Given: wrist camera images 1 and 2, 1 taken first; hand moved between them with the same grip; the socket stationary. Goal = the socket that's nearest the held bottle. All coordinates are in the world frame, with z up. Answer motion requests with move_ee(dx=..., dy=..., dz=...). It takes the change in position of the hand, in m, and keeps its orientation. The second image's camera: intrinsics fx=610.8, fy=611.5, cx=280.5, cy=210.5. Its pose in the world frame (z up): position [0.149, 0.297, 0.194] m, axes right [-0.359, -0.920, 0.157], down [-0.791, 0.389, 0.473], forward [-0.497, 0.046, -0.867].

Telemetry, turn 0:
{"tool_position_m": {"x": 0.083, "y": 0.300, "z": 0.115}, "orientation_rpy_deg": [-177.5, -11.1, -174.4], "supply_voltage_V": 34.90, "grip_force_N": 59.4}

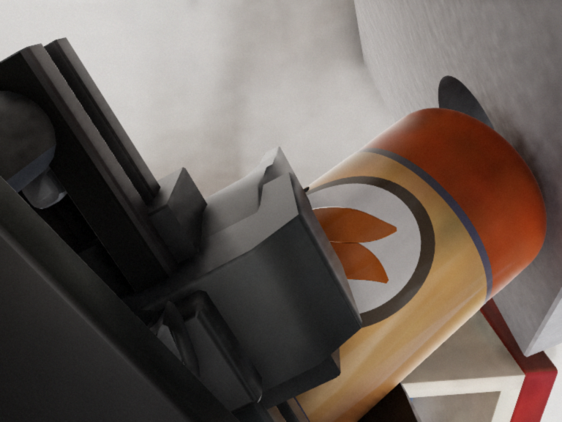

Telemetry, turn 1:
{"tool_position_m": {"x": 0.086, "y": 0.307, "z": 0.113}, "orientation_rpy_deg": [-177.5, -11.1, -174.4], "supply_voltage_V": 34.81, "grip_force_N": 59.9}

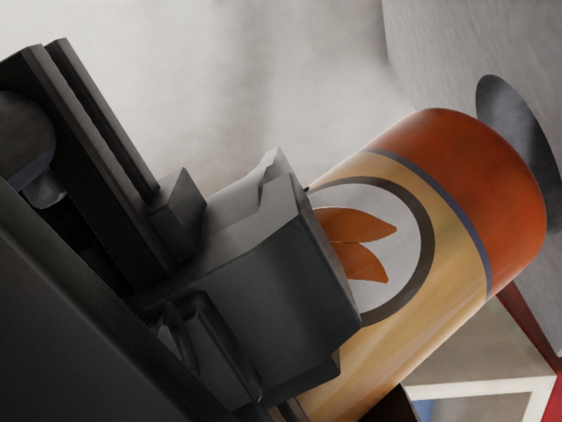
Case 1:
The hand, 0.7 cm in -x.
move_ee(dx=-0.007, dy=0.000, dz=0.000)
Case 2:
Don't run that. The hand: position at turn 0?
{"x": 0.083, "y": 0.300, "z": 0.115}
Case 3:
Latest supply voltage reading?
34.81 V
